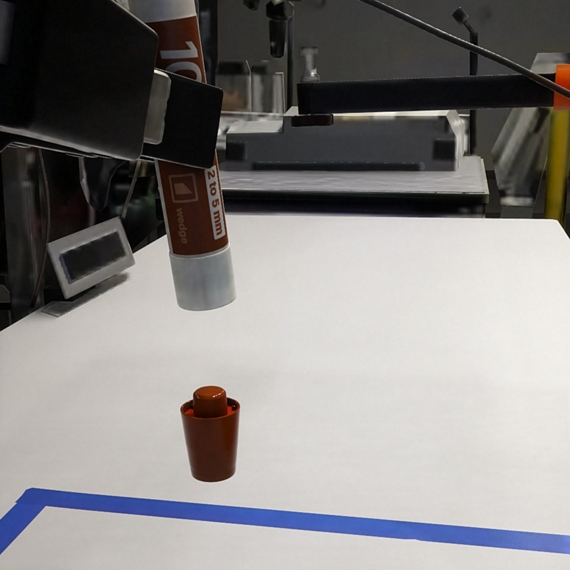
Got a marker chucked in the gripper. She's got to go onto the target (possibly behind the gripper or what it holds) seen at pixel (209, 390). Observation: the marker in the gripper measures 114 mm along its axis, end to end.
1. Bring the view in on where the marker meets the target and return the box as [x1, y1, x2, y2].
[50, 100, 380, 430]
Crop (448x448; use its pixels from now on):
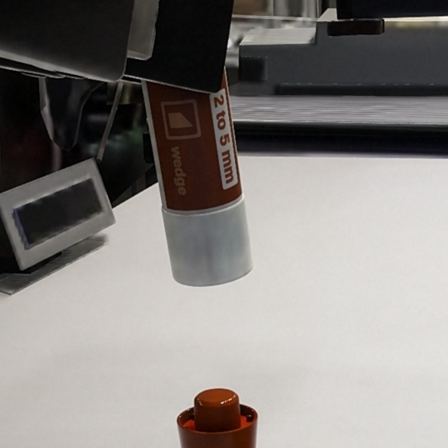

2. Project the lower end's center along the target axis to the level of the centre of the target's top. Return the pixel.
(219, 400)

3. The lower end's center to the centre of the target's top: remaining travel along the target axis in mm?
30.7 mm

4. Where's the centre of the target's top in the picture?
(216, 394)

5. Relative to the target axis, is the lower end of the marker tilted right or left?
right

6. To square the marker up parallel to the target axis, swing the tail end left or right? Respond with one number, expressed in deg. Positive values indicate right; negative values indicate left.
+6

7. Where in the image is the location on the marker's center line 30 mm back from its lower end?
(193, 140)

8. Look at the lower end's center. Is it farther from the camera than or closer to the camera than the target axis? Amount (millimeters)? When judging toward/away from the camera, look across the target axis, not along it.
closer, 3.7 mm

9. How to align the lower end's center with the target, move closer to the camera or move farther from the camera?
farther

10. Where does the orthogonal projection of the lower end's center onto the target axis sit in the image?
(210, 266)

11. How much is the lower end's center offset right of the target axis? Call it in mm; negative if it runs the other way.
+0.6

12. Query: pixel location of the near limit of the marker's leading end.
(214, 286)

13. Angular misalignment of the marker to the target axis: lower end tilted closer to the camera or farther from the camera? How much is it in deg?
farther, 6 degrees

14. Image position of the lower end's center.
(213, 270)

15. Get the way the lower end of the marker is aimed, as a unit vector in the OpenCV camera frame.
[0.11, 0.93, 0.36]

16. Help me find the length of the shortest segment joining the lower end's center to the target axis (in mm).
3.7 mm
